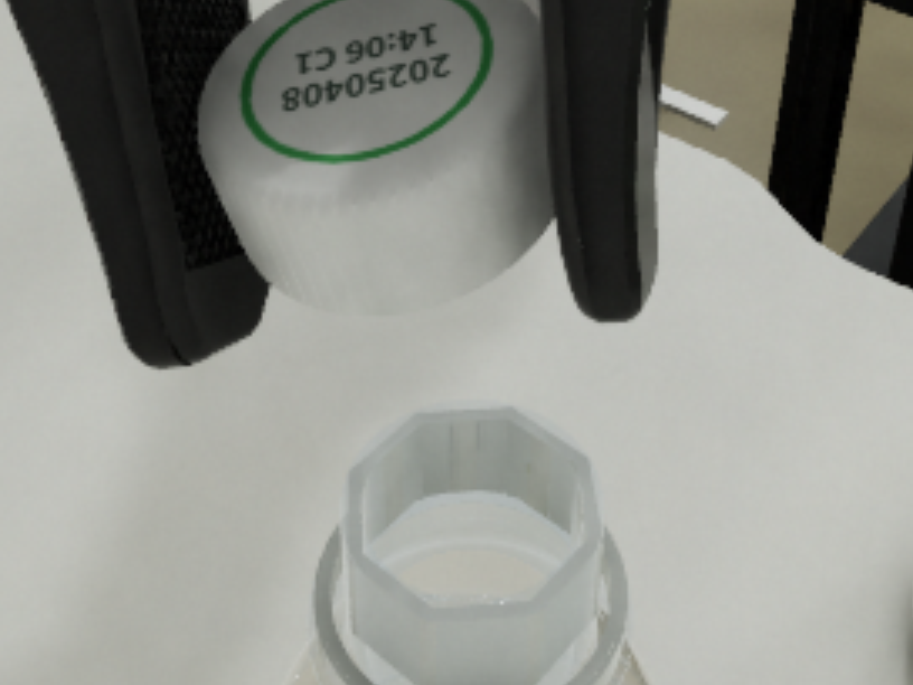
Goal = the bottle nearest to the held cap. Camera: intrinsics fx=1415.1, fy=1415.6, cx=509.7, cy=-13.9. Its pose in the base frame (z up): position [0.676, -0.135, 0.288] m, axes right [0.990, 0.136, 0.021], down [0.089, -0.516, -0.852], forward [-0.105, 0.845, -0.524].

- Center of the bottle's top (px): [472, 500]
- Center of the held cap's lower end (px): [406, 179]
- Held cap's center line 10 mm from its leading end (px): [378, 102]
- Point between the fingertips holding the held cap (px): [402, 315]
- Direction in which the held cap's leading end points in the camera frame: [0.20, 0.76, 0.62]
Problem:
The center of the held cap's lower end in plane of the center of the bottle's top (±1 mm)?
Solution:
No
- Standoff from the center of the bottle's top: 30 mm
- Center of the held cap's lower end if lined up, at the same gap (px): [474, 269]
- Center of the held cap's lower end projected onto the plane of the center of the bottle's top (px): [411, 405]
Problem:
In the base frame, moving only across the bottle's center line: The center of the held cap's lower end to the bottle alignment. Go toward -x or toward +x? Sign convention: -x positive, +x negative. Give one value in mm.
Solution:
-8
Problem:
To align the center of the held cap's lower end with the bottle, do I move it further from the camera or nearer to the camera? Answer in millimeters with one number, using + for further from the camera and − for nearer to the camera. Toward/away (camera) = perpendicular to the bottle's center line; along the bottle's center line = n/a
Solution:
-12
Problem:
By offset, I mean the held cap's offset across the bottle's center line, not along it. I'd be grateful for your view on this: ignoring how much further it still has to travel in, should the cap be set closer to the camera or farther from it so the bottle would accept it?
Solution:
closer
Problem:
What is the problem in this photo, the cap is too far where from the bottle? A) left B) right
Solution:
A
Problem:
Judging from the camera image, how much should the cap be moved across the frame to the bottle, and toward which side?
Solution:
6 mm toward the right
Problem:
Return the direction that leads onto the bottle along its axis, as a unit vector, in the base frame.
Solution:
[0.00, 0.00, -1.00]
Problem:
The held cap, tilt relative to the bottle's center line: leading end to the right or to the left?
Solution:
Right
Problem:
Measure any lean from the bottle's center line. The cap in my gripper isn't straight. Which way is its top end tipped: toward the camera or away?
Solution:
Toward the camera.
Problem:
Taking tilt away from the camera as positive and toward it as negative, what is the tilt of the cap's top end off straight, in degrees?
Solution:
-7°
